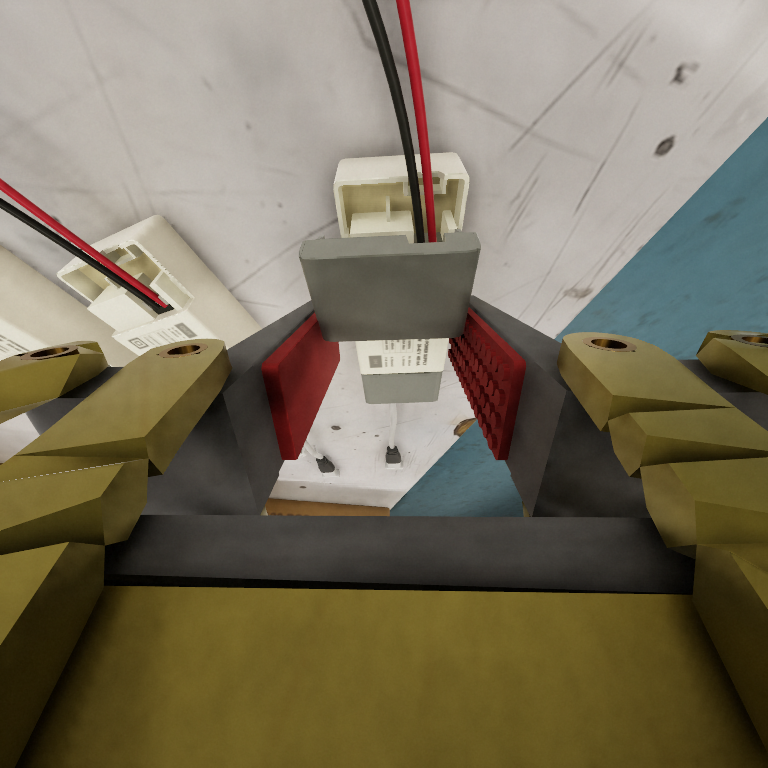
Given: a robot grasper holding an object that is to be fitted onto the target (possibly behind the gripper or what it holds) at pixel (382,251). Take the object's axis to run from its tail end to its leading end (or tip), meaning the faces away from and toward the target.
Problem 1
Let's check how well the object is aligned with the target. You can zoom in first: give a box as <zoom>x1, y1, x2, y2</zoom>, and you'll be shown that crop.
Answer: <zoom>270, 170, 520, 420</zoom>
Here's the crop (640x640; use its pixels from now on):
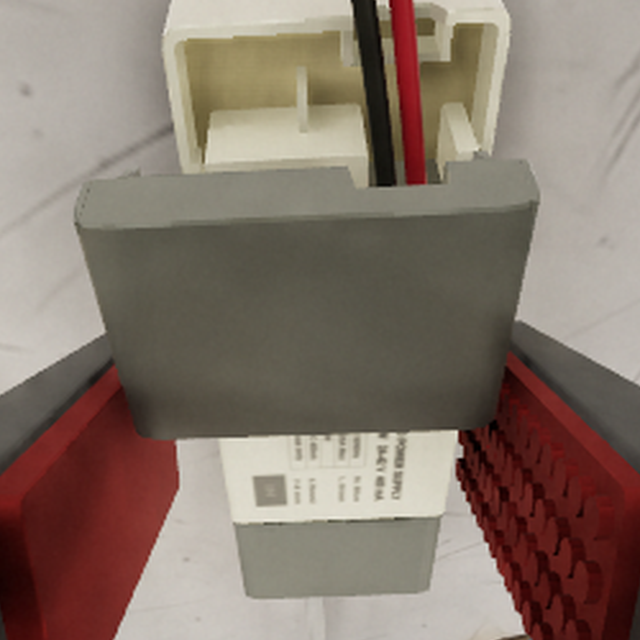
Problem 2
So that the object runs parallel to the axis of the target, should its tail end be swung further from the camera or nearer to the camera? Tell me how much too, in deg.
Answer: 0 deg
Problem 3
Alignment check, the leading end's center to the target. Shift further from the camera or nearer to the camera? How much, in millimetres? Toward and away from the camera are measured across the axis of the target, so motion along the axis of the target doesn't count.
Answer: 3.1 mm further
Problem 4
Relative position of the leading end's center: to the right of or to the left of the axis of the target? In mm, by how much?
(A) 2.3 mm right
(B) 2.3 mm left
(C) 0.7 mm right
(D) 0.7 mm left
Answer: A
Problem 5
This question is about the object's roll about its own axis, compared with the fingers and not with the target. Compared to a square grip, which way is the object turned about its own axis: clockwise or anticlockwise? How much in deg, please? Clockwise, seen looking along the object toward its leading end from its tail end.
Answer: 1 deg anticlockwise
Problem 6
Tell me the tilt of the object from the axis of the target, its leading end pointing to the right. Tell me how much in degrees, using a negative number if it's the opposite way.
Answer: 1
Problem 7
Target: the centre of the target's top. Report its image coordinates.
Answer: [287, 208]
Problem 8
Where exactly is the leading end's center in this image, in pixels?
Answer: [308, 255]
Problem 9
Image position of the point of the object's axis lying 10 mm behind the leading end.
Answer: [308, 308]
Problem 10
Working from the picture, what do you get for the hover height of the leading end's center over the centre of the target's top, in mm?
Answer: 15.9
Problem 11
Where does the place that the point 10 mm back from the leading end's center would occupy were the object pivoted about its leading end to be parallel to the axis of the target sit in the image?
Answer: [310, 309]
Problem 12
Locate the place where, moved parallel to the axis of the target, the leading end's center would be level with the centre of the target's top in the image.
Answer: [304, 183]
